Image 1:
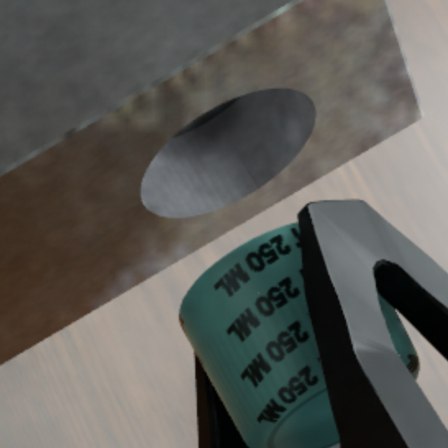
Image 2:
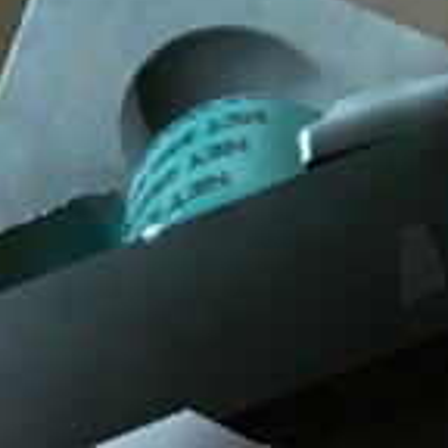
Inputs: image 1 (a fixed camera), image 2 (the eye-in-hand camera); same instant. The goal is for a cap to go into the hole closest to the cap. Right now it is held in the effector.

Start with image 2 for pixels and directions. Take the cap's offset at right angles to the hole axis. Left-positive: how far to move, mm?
5 mm

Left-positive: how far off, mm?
-5 mm

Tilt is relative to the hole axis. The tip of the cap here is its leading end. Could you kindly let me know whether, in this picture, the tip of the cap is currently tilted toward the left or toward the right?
The tip is tilted toward the left.

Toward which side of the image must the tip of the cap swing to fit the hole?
Right

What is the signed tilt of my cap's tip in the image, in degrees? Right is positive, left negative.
-3.0°
